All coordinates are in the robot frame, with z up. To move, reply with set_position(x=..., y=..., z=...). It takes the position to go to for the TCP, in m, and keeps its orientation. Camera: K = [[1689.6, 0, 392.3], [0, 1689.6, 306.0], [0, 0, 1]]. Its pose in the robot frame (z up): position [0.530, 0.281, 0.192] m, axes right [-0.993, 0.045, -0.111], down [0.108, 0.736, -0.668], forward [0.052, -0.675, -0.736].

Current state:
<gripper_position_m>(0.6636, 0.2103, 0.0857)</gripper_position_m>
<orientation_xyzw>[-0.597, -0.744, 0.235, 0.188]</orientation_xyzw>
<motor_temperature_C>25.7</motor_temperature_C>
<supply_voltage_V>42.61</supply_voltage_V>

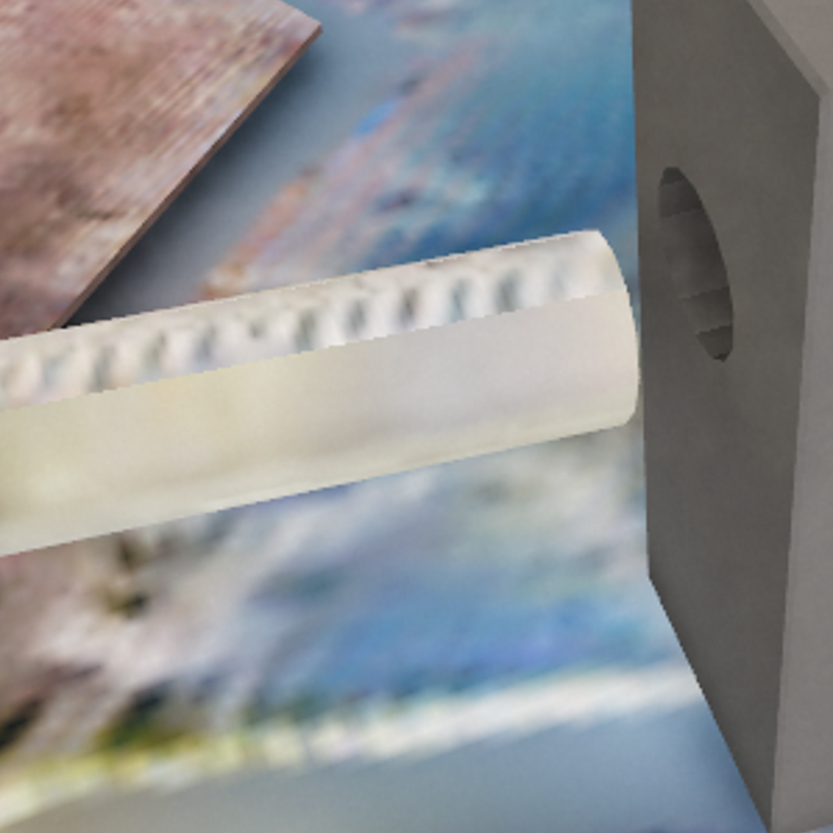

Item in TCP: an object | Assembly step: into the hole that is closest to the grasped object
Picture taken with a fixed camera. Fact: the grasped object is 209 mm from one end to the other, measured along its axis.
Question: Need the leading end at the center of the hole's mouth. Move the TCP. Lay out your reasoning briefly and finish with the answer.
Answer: Now at (0.6636, 0.2103, 0.0857)
Move by (-0.0093, -0.0081, -0.0018)
x: 0.6636 - 0.0093 = 0.6543
y: 0.2103 - 0.0081 = 0.2022
z: 0.0857 - 0.0018 = 0.0839
=> set_position(x=0.6543, y=0.2022, z=0.0839)
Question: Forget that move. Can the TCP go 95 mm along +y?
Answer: set_position(x=0.6636, y=0.3053, z=0.0857)
